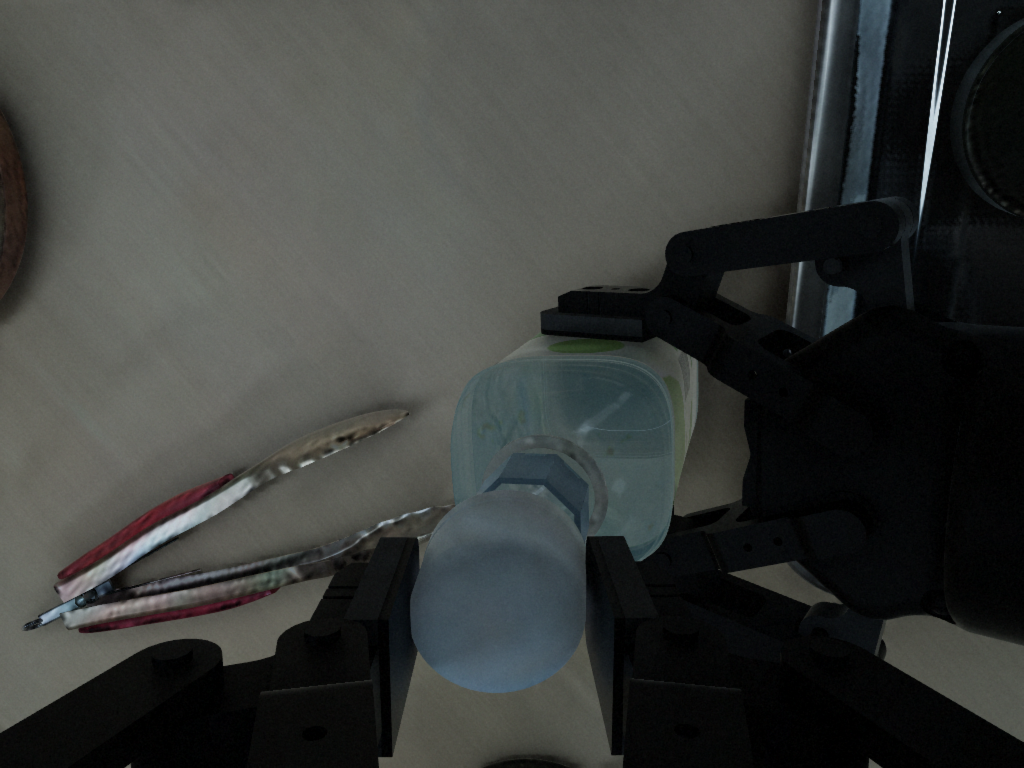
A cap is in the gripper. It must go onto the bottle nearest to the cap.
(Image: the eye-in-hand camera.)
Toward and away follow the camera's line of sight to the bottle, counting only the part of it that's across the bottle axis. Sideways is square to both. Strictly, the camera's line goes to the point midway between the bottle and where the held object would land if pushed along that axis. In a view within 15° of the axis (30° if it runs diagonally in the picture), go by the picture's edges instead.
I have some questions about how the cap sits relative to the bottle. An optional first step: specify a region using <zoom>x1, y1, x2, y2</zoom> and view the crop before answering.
<zoom>370, 410, 650, 690</zoom>
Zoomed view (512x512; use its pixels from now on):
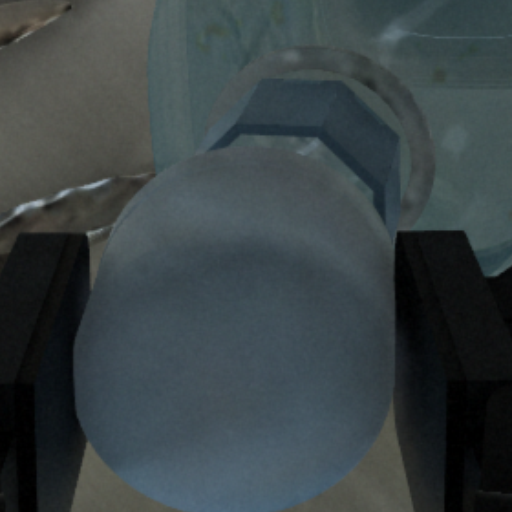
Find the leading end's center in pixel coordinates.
(248, 279)
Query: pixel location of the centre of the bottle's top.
(282, 222)
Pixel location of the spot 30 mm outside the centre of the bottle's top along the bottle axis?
(231, 344)
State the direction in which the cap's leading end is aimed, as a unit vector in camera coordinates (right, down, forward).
[-0.01, -0.30, 0.96]
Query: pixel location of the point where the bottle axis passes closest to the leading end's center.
(247, 306)
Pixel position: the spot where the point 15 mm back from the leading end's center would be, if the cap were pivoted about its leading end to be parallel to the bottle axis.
(218, 348)
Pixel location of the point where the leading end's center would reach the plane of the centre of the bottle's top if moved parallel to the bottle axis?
(284, 198)
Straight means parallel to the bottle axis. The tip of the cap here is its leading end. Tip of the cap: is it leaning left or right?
Left.
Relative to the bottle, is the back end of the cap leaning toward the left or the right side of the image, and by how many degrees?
Toward the right side, 12 degrees
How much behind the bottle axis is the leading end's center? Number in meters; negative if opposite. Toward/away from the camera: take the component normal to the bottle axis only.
-0.003
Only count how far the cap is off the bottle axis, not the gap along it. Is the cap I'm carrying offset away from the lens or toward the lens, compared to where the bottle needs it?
It's offset toward the lens.
